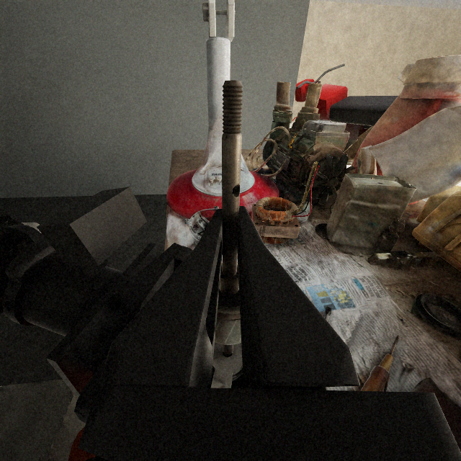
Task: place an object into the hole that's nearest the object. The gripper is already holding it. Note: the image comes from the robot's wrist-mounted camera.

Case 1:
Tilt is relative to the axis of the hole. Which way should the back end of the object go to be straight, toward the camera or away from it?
Toward the camera, by 5°.
